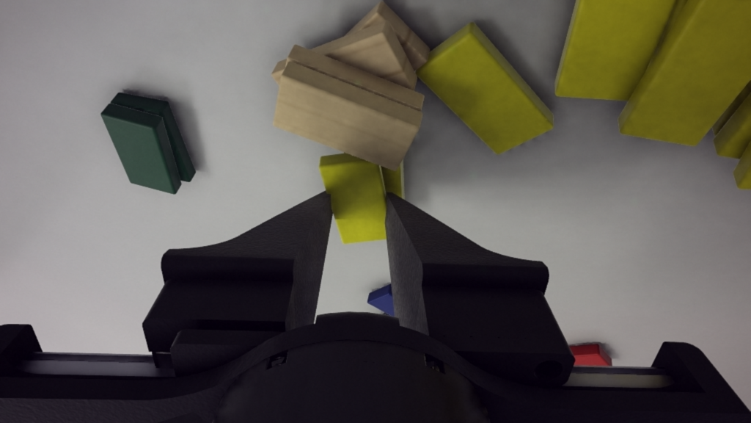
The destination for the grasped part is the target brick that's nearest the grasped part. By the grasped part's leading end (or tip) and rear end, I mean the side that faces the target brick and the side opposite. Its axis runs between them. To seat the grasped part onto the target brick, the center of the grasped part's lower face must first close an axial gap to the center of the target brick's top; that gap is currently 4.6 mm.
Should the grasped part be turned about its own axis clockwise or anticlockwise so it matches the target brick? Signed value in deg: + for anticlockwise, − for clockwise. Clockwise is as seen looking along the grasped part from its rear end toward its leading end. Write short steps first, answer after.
Across its leading end, its midline runs from (332, 197) to (385, 190)
Matched to the target brick, that would run from (331, 194) to (386, 192)
So it's rolled about 7° anticlockwise
Answer: -7
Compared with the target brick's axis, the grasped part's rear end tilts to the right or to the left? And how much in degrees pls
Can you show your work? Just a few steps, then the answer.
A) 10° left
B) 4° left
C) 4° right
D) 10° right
Leading end at (358, 193)
10 mm back along its center line: (358, 211)
If it were straight, that would be at (352, 213)
The difference has a component of 4.8 px to the right
At about 2.65 px/mm, that's 4.8 / 2.65 = 1.8 mm
Its rear end leans asin(1.8 / 10) = 10° that way, so its leading end points to the left
Answer: D
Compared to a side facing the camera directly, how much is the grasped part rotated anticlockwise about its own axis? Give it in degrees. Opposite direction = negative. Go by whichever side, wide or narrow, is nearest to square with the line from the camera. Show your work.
Across its leading end, its midline runs from (332, 197) to (385, 190)
Square to the camera, that would run from (331, 193) to (386, 194)
So it's rolled about 12° anticlockwise
Answer: 12
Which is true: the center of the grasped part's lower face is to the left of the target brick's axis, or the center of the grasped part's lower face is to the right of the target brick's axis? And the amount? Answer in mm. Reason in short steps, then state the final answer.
Leading end at (358, 193), target brick at (373, 187)
Gap along the axis ≈ 4.6 mm
Pushed straight on, it lands at (361, 184)
Its miss has a component of 12.5 px to the left
Scale that way ≈ 2.53 px/mm
Offset = 12.5 / 2.53 = 4.9 mm
Answer: 4.9 mm left
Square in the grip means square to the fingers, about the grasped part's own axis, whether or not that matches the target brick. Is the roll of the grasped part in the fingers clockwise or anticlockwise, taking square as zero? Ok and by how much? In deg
12° anticlockwise
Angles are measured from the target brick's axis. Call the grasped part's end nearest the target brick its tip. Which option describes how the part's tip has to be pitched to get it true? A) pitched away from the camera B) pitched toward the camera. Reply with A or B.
B
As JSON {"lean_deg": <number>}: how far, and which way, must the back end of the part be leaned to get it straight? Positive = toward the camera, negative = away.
{"lean_deg": -10}
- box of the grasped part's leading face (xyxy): [319, 147, 392, 232]
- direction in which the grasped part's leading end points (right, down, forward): [-0.01, -0.71, 0.71]
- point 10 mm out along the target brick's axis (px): (368, 207)
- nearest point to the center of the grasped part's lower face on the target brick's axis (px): (371, 196)
